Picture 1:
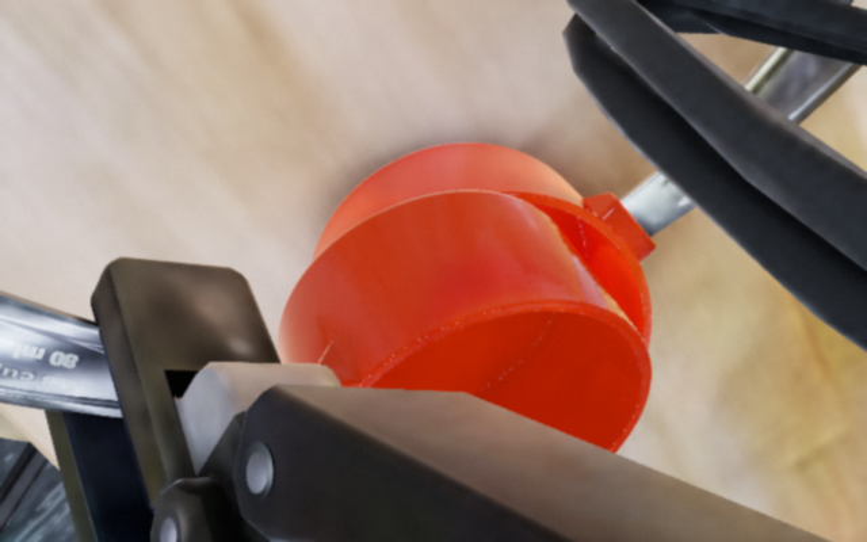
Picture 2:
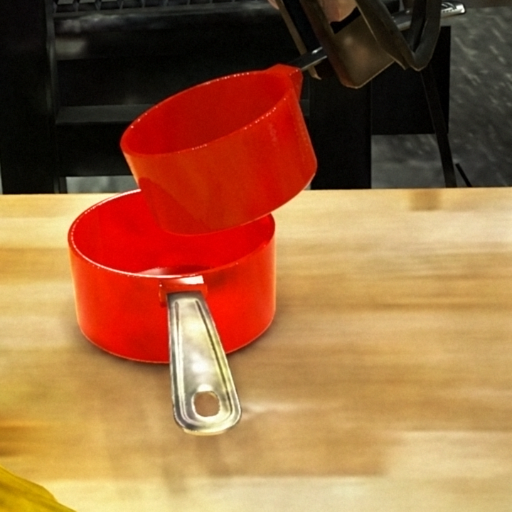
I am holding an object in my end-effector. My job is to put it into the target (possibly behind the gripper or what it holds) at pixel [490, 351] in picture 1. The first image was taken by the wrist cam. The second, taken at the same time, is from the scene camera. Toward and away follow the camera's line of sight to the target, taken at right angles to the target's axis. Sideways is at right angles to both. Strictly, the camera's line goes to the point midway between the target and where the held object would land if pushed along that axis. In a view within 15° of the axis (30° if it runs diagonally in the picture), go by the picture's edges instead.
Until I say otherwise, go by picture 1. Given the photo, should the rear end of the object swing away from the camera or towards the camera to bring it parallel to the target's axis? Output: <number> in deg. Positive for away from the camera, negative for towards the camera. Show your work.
Leading end at (426, 310)
20 mm back along its center line: (462, 385)
If it were straight, that would be at (450, 363)
The difference has a component of 27.8 px away from the camera
At about 4.64 px/mm, that's 27.8 / 4.64 = 6.0 mm
Its rear end leans asin(6.0 / 20) = 17° that way, so its leading end points towards the camera
Final answer: -17
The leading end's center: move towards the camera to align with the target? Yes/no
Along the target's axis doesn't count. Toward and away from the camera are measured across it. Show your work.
Picture 1: leading end at (426, 310), target at (490, 351)
Picture 2: leading end at (236, 194), target at (170, 228)
Let g be the gap along the axis, d the offset away from picture 1's camera, and s the offset to the right in picture 1
s ≈ -8.1 mm
In picture 1 it looks -12.7 mm out along the axis: 0.57 g + 0.82 d + 0.03 s = -12.7
In picture 2 it looks 10.5 mm out along the axis: 0.9 g + 0.1 d - 0.43 s = 10.5
Solving: g = 10.3 mm, d = -22.3 mm
Final answer: no
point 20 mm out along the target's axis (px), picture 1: (517, 403)
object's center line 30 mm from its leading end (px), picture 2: (207, 118)
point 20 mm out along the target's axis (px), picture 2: (167, 177)
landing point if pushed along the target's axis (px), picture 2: (237, 221)
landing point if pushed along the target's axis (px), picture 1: (416, 285)
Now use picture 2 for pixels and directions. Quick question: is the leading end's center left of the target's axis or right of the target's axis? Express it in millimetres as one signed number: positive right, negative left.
+23.5
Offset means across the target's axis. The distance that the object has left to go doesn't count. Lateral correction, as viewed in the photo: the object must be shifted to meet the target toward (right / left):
Left
